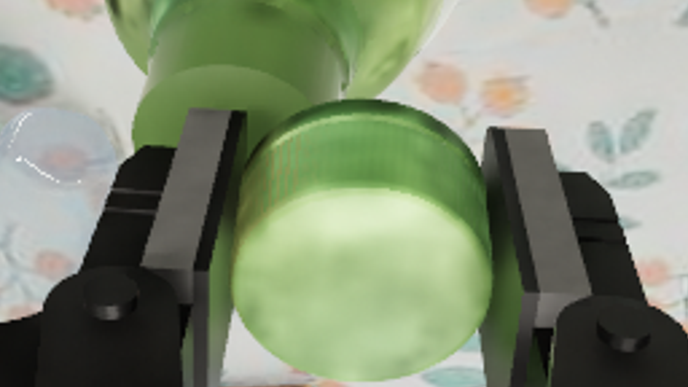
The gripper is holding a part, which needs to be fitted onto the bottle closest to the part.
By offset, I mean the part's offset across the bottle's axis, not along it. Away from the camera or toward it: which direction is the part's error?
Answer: Away from the camera.
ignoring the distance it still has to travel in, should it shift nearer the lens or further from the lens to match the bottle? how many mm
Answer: nearer the lens, 1.3 mm
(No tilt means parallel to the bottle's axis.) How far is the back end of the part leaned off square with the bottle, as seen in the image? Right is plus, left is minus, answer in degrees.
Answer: 2.4°
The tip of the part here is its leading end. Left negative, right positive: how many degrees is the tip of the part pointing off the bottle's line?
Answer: -2.4°
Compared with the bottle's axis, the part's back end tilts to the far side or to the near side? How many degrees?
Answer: near side, 5.9°
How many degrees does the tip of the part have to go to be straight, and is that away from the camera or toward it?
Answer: 5.9°, toward the camera
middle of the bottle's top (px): (231, 146)
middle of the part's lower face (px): (362, 201)
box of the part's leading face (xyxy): [239, 97, 486, 294]
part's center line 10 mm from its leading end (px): (361, 253)
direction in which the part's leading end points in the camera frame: [0.03, -0.56, 0.83]
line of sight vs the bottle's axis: 41.5°
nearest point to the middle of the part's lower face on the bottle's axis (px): (226, 171)
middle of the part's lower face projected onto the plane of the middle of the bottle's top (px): (365, 176)
